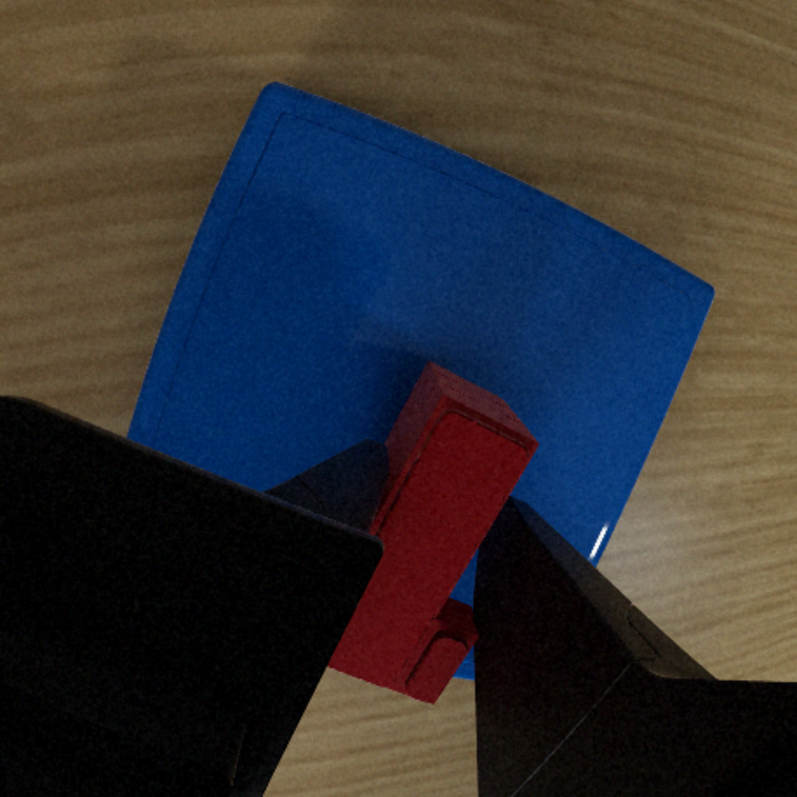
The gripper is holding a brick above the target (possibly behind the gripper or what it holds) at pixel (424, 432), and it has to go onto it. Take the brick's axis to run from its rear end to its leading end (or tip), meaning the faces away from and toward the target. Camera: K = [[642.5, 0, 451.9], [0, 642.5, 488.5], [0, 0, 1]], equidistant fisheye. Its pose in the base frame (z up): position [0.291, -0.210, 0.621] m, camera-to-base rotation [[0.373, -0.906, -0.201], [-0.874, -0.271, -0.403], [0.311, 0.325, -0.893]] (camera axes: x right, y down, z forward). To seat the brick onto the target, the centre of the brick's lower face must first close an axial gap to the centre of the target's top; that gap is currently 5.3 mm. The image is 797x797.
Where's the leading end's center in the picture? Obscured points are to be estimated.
x=406, y=490
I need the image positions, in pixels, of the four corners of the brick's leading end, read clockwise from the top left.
x=428, y=360, x=503, y=399, x=388, y=603, x=317, y=573
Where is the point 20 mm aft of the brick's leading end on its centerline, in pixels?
x=411, y=534
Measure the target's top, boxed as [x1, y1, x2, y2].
[92, 64, 718, 695]
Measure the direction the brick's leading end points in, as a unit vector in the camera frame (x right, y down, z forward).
[-0.11, -0.35, 0.93]
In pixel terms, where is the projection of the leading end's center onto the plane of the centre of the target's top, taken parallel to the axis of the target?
x=399, y=481
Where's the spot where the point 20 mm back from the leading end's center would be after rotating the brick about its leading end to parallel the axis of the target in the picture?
x=436, y=530
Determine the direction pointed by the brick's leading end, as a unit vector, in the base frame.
[0.09, -0.19, -0.98]
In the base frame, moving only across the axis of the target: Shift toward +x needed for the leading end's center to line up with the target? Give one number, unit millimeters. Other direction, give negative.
+10.7
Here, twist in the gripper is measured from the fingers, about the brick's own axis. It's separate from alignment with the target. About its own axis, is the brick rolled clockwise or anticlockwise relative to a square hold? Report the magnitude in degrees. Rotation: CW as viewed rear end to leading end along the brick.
3° clockwise
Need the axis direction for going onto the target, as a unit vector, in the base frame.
[0.00, 0.00, -1.00]
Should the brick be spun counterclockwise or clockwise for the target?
Counterclockwise
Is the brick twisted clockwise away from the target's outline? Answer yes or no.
Yes
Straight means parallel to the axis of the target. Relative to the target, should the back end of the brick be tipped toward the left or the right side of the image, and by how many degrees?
Toward the right side, 12 degrees
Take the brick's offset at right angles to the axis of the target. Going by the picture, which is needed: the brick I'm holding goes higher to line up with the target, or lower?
higher
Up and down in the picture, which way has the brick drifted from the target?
Down
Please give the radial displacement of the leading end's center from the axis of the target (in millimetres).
10.8
